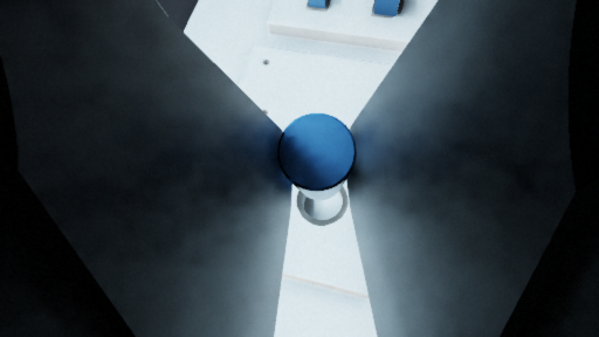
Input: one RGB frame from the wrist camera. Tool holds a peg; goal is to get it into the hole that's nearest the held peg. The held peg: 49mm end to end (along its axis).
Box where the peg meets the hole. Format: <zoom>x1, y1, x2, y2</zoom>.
<zoom>200, 0, 490, 290</zoom>
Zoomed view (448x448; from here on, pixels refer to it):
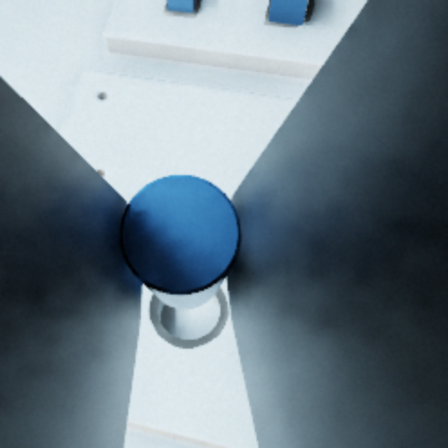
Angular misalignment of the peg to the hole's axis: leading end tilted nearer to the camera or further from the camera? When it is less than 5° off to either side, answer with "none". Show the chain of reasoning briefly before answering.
Leading end at (185, 272)
30 mm back along its center line: (182, 253)
If it were straight, that would be at (177, 202)
The difference has a component of 47.5 px nearer to the camera
At about 5.48 px/mm, that's 47.5 / 5.48 = 8.7 mm
Its back end leans asin(8.7 / 30) = 17° that way, so its leading end points further from the camera
So: Further
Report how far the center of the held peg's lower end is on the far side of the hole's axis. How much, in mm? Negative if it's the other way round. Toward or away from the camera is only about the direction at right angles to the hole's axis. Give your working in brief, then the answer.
Leading end at (185, 272), hole at (188, 309)
Gap along the axis ≈ 37.7 mm
Pushed straight in, it lands at (190, 325)
Its miss has a component of 16.0 px nearer to the camera
Scale that way ≈ 3.49 px/mm
Offset = 16.0 / 3.49 = 4.6 mm
So: -4.6
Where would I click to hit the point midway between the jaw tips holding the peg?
(177, 238)
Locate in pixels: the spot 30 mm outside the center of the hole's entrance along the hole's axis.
(184, 266)
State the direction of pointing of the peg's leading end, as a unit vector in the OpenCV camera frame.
[0.07, 0.12, 0.99]
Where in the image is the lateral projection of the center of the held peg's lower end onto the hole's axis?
(182, 252)
